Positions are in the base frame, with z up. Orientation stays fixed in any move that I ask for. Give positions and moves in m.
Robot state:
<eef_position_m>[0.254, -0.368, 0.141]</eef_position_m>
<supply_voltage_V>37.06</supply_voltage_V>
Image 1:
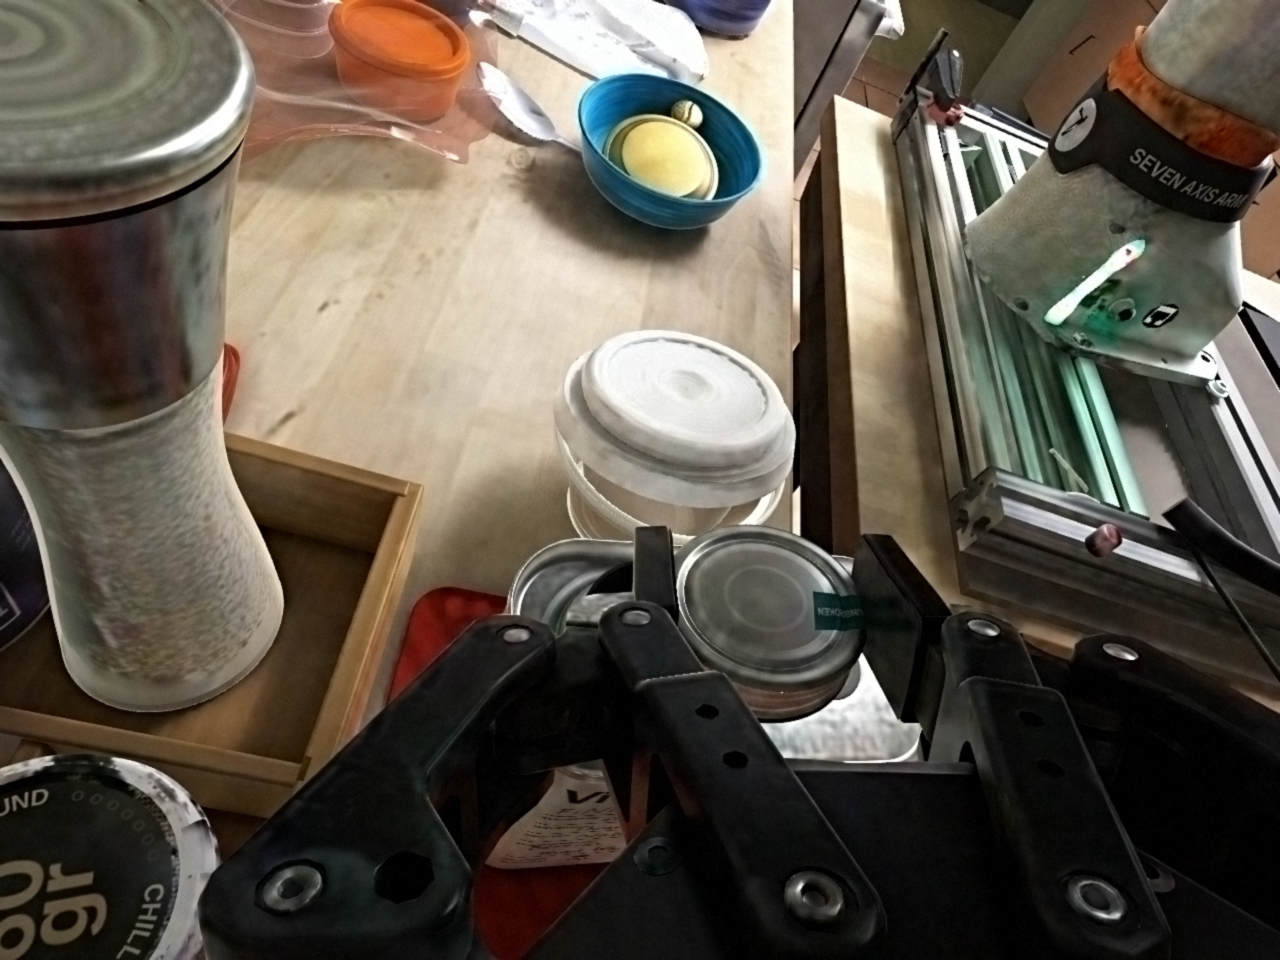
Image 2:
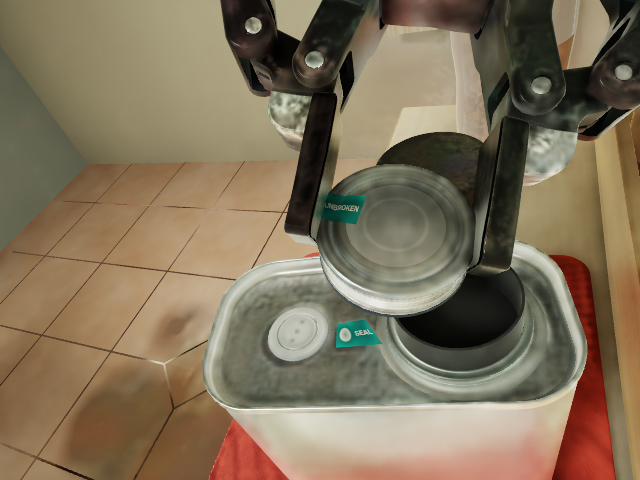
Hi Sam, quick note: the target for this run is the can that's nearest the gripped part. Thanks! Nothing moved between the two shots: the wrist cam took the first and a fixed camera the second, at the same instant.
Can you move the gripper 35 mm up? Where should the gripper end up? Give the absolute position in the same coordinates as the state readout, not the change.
[0.254, -0.368, 0.176]
